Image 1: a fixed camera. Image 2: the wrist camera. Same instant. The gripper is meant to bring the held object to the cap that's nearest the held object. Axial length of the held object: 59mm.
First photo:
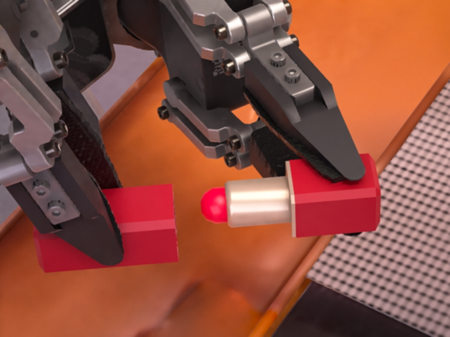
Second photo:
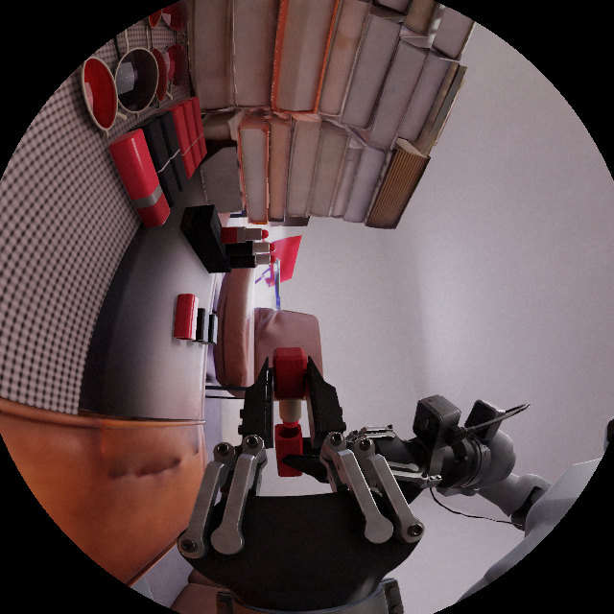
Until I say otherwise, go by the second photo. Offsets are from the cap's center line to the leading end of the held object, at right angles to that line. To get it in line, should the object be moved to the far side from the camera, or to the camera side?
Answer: To the far side from the camera, 4 mm.
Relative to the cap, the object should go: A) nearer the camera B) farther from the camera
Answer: B
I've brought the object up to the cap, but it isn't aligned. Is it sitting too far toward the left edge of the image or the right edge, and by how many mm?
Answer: The right edge, 2 mm
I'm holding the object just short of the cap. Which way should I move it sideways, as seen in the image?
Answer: Left.
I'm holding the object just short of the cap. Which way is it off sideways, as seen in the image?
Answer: Right.
